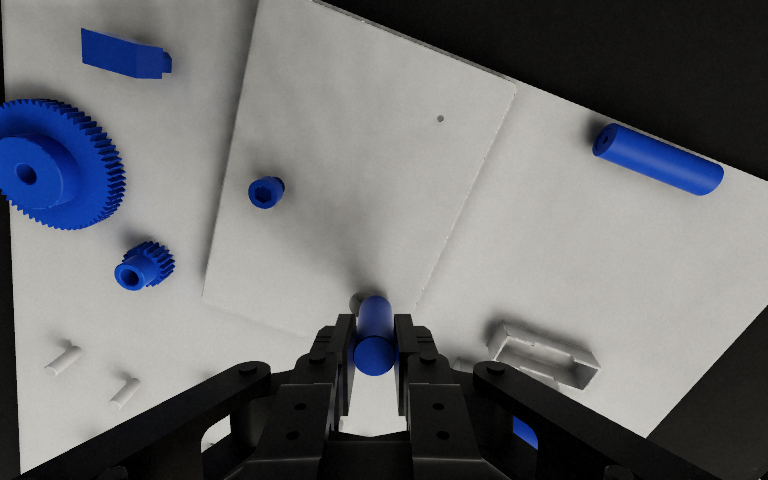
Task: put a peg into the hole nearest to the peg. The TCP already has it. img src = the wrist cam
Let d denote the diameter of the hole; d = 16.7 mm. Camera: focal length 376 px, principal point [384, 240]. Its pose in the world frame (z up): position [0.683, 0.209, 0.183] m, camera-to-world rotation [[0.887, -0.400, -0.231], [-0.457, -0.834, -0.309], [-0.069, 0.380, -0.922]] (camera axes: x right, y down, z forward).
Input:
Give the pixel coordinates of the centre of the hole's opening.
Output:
[365, 305]
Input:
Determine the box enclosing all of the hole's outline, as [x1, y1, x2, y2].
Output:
[348, 291, 381, 319]
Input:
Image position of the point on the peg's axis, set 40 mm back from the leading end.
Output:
[374, 345]
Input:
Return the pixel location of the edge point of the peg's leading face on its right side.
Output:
[391, 313]
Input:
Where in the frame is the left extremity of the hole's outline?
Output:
[349, 302]
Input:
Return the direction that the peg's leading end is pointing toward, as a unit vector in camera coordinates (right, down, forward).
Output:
[-0.01, -0.16, 0.99]
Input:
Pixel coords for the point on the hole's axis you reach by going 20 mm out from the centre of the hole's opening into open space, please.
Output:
[360, 329]
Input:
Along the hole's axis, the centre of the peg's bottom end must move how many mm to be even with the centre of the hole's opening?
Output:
4 mm
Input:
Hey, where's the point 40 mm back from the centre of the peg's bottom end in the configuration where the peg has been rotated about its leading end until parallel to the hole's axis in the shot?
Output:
[366, 366]
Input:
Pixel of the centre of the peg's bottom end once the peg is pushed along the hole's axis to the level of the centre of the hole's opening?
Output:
[376, 306]
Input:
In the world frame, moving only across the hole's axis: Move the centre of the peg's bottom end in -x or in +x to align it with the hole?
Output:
-x
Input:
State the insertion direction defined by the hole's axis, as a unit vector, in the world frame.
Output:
[0.00, 0.00, -1.00]
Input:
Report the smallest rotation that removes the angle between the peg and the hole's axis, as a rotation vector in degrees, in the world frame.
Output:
[10, -10, 0]
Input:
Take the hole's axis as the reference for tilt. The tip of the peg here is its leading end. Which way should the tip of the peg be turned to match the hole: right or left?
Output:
Right
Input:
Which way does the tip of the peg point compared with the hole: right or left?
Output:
Left
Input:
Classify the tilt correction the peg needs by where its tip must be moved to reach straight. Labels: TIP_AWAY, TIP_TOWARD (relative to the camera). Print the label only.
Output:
TIP_TOWARD
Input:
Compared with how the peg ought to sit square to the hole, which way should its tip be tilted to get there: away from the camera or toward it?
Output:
Toward it
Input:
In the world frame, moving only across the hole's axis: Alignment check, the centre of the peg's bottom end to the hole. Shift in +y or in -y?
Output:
+y
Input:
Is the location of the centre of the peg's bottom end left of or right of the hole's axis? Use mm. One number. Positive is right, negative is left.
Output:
6
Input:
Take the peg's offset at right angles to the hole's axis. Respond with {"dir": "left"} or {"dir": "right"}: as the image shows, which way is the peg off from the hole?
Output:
{"dir": "right"}
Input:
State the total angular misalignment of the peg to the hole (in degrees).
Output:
14.0°
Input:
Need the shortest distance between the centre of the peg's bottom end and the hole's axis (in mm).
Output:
6 mm
